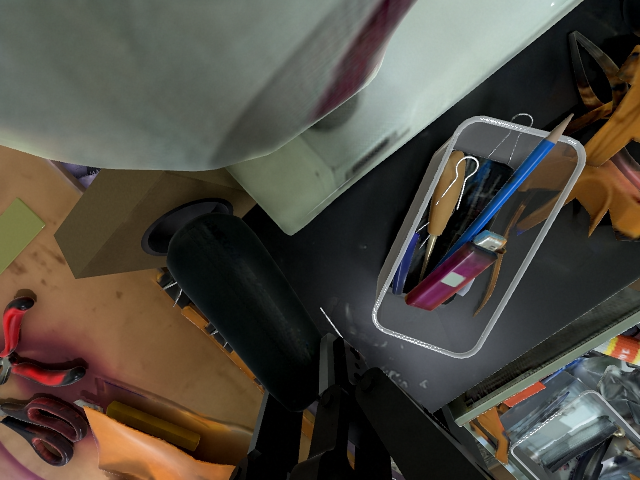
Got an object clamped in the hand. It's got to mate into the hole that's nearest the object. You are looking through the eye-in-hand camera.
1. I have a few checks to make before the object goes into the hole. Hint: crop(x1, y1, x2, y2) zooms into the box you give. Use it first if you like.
crop(0, 90, 370, 460)
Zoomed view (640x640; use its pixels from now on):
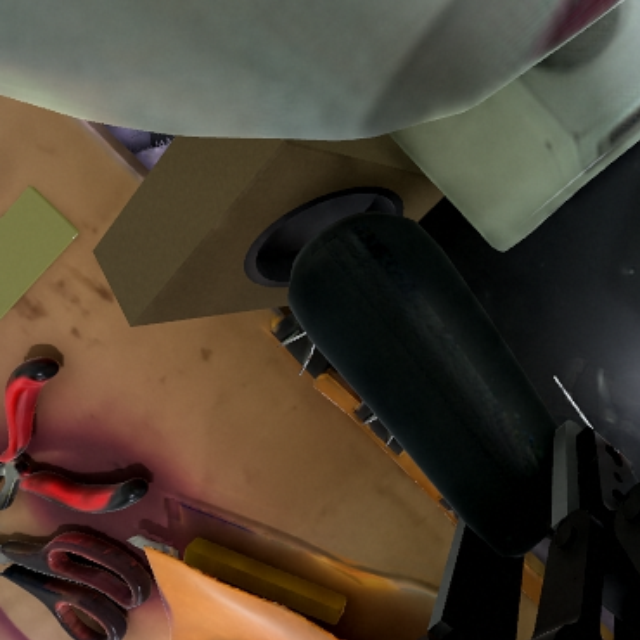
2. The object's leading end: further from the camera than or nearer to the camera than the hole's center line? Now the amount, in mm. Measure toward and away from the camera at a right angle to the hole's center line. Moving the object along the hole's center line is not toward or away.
Nearer, 8.0 mm
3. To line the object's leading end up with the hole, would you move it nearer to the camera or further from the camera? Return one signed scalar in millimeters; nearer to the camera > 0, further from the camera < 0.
-8.0
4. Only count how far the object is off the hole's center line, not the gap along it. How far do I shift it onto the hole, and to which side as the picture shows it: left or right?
2.7 mm to the left
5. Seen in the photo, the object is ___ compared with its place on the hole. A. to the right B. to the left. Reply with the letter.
A
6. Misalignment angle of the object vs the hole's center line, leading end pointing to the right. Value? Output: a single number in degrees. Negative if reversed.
-4
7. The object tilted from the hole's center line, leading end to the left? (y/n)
Yes
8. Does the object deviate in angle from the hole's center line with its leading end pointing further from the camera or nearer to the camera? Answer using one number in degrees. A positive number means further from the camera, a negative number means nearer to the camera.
7
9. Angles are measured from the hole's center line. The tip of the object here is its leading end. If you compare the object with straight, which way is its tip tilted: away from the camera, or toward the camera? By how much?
Away from the camera, 7 degrees
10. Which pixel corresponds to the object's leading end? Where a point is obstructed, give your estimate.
[348, 252]
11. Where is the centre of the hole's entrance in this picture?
[331, 239]
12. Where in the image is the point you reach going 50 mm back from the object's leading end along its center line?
[428, 357]
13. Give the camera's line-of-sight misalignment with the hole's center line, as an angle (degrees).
63°
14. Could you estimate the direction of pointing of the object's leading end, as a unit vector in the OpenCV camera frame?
[-0.65, -0.70, 0.29]
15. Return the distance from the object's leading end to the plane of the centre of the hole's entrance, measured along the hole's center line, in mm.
11.4 mm
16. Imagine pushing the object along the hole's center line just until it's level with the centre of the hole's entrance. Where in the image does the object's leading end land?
[333, 227]
